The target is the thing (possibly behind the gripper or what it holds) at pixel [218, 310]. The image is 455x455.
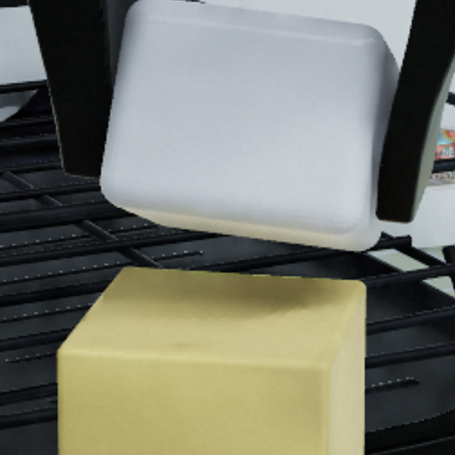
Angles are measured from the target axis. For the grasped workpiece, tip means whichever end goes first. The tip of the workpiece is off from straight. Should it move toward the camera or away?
away
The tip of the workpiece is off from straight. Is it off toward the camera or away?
toward
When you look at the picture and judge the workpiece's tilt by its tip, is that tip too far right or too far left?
The tip is too far left.
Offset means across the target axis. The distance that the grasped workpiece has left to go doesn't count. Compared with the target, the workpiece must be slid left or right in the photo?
Left
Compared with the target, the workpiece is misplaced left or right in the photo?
Right
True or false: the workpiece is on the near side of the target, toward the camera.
False
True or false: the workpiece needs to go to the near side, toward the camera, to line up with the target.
True
